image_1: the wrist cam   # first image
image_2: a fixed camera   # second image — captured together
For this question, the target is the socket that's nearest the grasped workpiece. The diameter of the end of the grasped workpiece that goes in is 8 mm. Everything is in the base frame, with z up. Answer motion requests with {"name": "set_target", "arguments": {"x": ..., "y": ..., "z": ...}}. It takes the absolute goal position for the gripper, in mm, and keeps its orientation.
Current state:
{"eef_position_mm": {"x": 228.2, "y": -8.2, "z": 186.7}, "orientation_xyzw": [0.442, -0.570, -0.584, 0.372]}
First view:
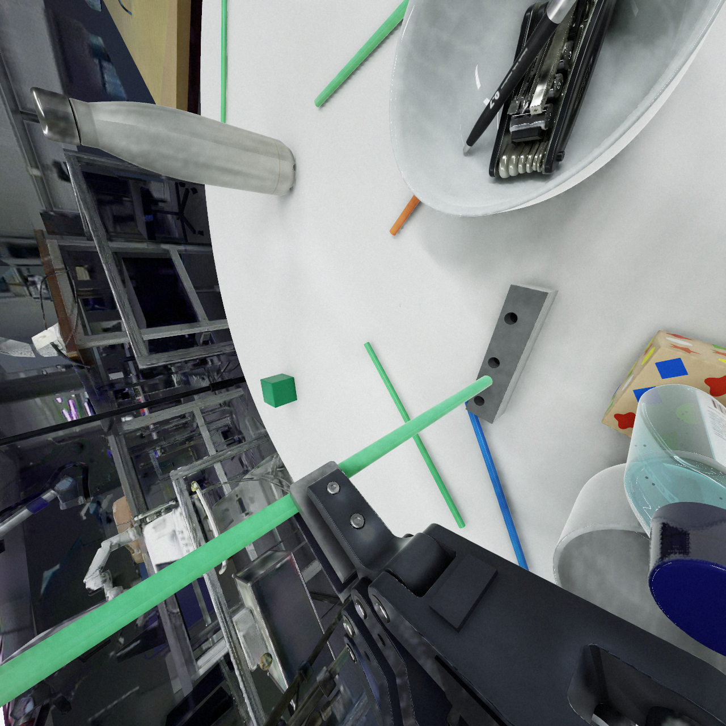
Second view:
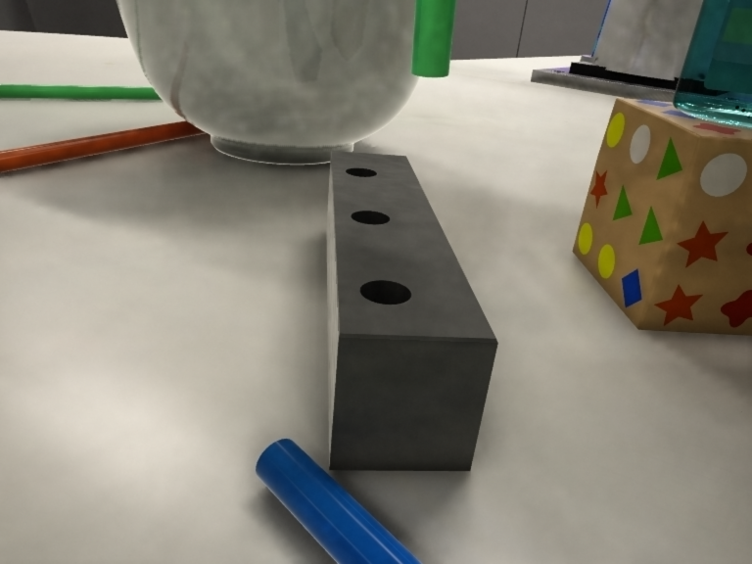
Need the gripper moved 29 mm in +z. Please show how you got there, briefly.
Now at {"x": 228.2, "y": -8.2, "z": 186.7}
Move by {"x": 0.0, "y": 0.0, "z": 29.0}
x: 228.2 + 0.0 = 228.2
y: -8.2 + 0.0 = -8.2
z: 186.7 + 29.0 = 215.7
Final answer: {"name": "set_target", "arguments": {"x": 228.2, "y": -8.2, "z": 215.7}}
